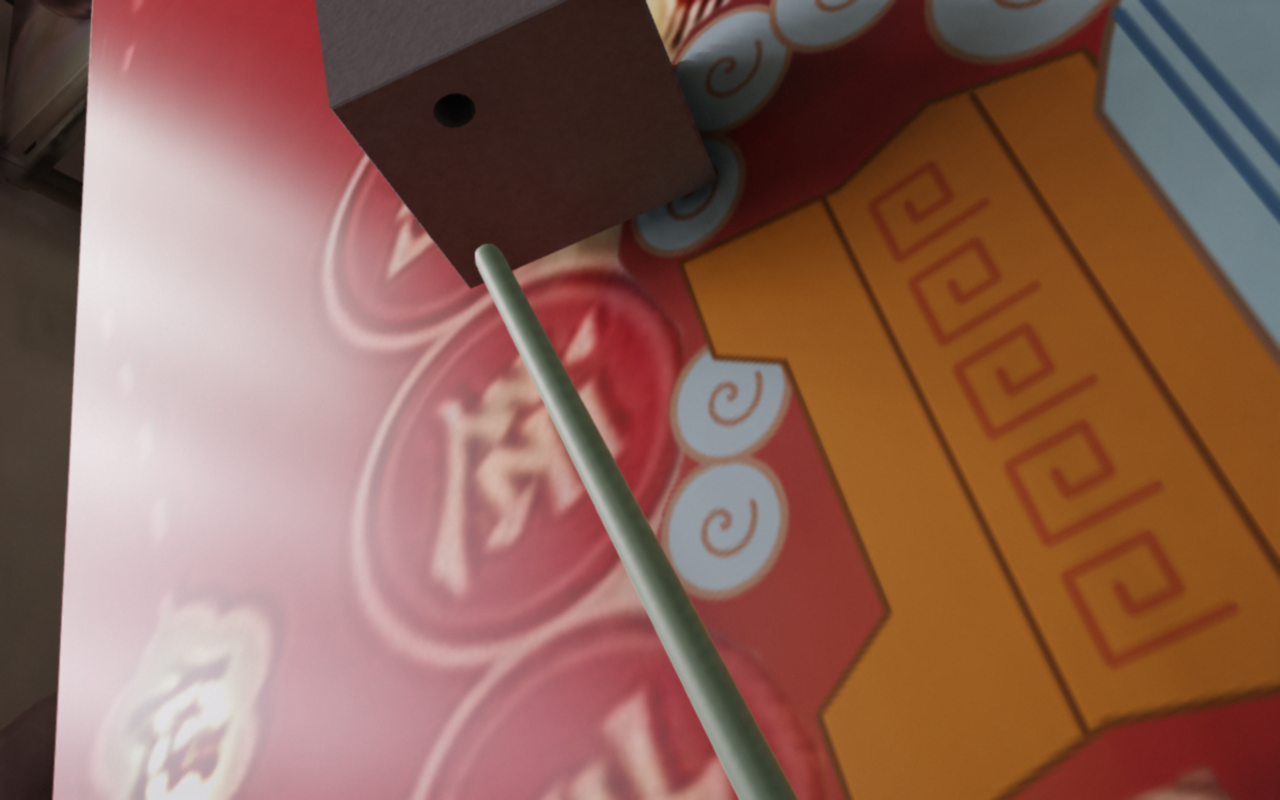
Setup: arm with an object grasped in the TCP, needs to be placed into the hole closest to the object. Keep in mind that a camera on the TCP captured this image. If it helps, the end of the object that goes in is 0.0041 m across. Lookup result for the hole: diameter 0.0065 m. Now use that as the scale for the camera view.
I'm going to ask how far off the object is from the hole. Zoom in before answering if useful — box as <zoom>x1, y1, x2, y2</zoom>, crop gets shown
<zoom>280, 0, 730, 450</zoom>
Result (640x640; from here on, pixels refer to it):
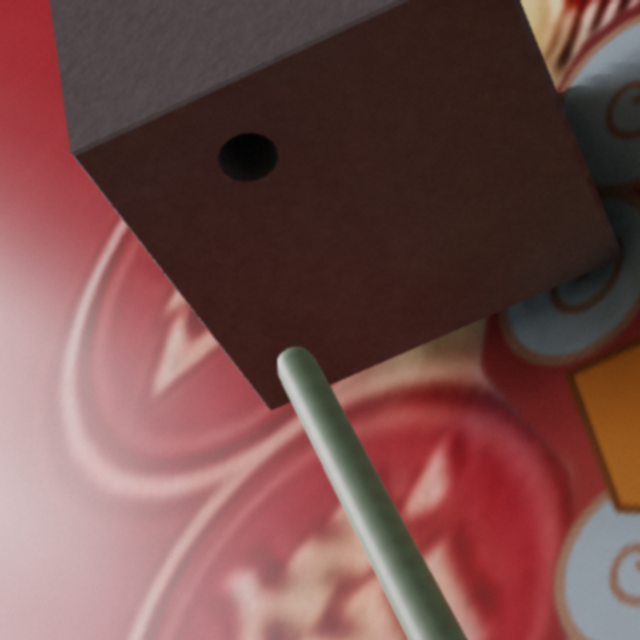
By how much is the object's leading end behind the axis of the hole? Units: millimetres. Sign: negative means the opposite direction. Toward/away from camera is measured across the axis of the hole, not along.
-3.5
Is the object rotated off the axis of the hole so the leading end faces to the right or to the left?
left
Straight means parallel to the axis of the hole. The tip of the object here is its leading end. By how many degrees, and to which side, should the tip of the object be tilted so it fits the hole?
10° to the right
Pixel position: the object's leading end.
[290, 355]
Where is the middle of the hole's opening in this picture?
[248, 157]
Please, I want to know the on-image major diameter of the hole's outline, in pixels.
61
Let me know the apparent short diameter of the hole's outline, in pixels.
48
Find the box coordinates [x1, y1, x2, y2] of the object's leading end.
[272, 340, 308, 369]
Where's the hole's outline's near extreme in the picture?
[242, 133]
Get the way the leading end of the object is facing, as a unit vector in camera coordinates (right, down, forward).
[-0.42, -0.73, 0.54]
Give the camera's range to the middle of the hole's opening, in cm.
18.5 cm
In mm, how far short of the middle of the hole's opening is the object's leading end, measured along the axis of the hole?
33.8 mm
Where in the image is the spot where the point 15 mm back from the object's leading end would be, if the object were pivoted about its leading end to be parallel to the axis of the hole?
[318, 472]
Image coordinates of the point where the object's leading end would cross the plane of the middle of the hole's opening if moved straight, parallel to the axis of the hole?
[238, 133]
